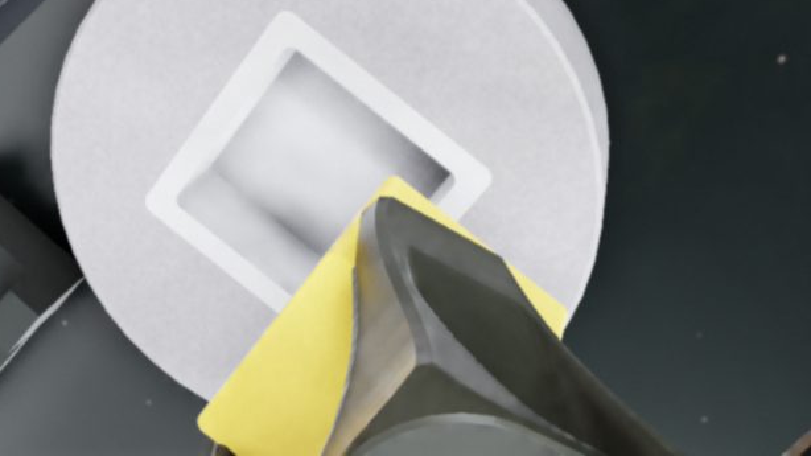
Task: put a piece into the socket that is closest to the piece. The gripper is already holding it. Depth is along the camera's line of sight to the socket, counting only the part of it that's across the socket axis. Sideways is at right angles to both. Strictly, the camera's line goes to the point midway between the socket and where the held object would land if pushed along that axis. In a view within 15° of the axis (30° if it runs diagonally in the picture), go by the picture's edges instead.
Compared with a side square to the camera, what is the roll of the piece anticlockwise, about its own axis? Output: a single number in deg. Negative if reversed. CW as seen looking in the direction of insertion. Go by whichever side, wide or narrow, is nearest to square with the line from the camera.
-11
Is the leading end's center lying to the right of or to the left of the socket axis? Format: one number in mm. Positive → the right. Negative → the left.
25.3
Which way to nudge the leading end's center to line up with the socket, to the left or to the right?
left
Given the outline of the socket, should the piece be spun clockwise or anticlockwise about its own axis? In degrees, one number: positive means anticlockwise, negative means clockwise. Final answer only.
-1
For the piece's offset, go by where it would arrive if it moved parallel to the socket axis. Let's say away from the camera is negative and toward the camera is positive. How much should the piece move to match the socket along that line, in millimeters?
+0.6 mm
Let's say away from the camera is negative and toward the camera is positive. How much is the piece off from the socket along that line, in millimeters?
-0.6 mm
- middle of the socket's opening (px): (310, 190)
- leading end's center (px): (413, 320)
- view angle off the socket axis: 26°
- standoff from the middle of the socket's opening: 19.8 mm
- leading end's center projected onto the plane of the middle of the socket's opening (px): (435, 269)
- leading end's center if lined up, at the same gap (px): (276, 233)
